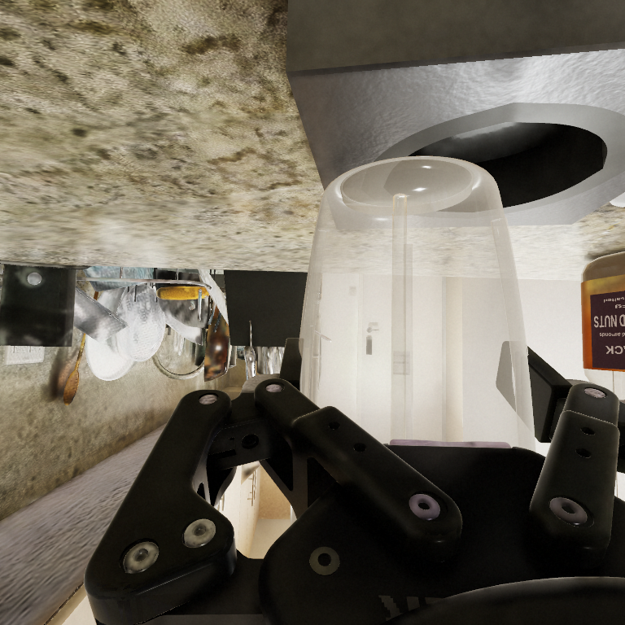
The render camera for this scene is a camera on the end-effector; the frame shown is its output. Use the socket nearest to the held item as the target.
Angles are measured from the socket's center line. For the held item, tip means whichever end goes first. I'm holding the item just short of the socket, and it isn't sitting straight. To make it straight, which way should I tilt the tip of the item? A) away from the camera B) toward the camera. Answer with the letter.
A

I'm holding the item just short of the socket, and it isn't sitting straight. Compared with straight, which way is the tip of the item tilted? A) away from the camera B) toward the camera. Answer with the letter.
B

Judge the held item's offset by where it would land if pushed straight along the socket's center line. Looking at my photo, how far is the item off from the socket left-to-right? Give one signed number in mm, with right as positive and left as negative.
-30.2 mm

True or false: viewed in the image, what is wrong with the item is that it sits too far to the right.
False
